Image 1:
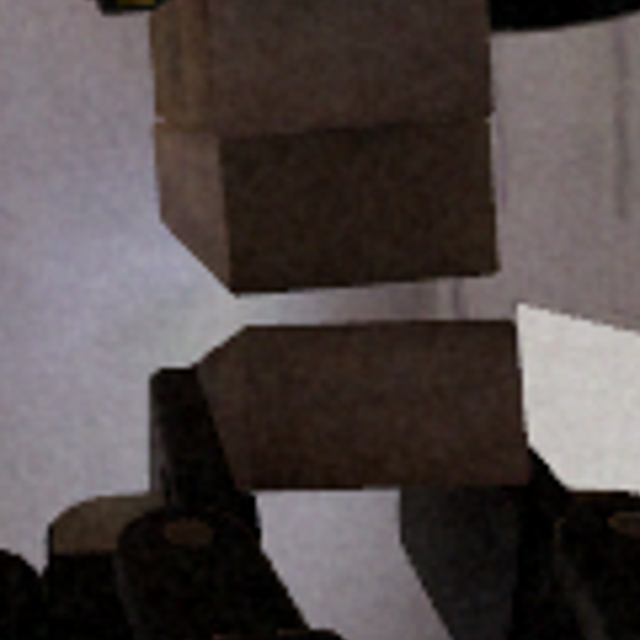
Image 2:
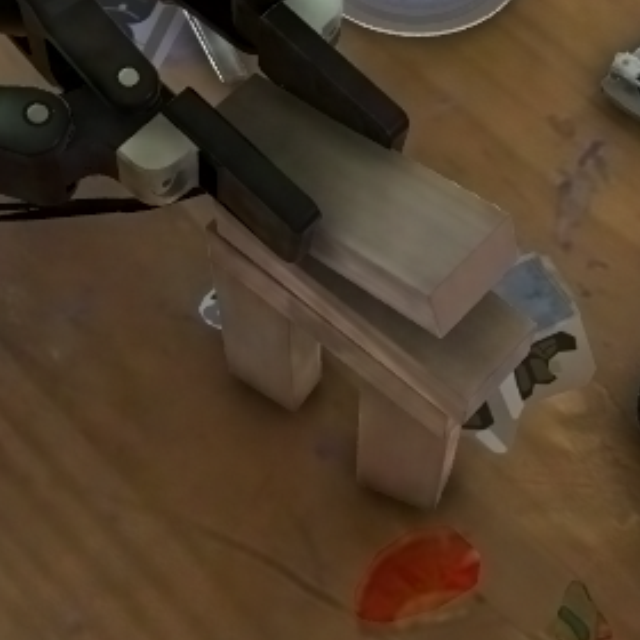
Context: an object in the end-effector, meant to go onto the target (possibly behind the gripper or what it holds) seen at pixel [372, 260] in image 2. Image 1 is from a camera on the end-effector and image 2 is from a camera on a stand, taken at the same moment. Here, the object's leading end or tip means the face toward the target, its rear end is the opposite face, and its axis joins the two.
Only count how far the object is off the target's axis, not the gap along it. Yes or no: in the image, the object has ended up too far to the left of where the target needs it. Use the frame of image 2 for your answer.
Yes

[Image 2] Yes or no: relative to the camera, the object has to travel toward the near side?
Yes

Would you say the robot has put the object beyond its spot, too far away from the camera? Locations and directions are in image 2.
Yes

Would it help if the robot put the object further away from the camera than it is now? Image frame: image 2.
No

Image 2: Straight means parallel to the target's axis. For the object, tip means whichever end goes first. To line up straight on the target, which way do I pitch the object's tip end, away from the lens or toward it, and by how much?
Away from the lens, 8°

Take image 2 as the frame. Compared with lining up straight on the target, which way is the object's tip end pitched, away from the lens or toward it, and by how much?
Toward the lens, 8°

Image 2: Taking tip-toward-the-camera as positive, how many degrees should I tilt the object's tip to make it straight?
-8 degrees

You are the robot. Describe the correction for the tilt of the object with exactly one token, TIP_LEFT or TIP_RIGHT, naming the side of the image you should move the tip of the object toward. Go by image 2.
TIP_LEFT
